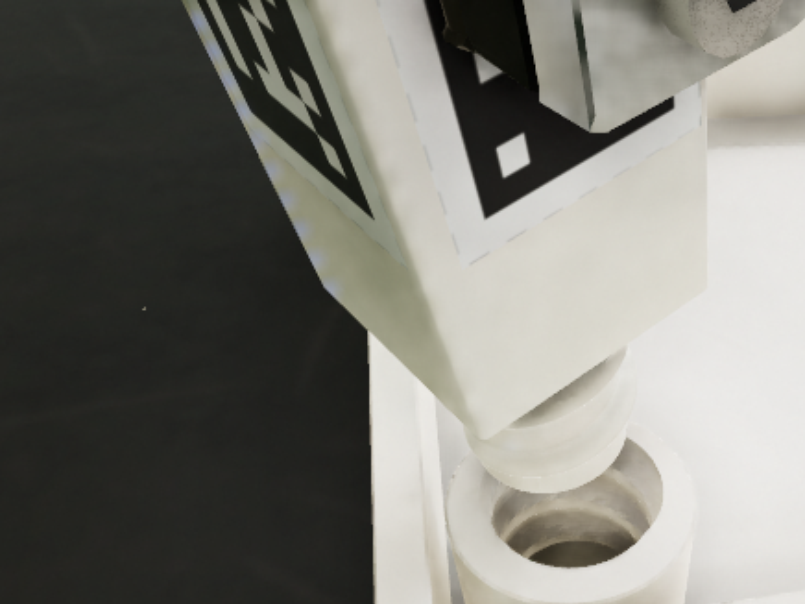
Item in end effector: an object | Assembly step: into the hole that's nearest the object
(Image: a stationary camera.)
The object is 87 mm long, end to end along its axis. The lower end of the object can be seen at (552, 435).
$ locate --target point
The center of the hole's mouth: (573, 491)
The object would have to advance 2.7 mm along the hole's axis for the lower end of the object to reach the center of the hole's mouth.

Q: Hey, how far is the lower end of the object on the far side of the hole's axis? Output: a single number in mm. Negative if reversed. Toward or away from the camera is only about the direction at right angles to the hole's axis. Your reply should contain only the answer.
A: 7.6

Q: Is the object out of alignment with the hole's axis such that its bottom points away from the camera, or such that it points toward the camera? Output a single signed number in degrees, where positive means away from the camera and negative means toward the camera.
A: 4

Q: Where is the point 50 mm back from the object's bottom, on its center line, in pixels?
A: (458, 67)

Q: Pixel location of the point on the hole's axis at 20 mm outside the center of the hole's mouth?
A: (568, 379)

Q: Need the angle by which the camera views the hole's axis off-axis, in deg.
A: 39°

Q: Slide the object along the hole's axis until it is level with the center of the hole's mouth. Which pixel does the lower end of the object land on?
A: (553, 448)

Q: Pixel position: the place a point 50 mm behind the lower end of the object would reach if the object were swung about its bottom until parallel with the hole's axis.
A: (524, 44)
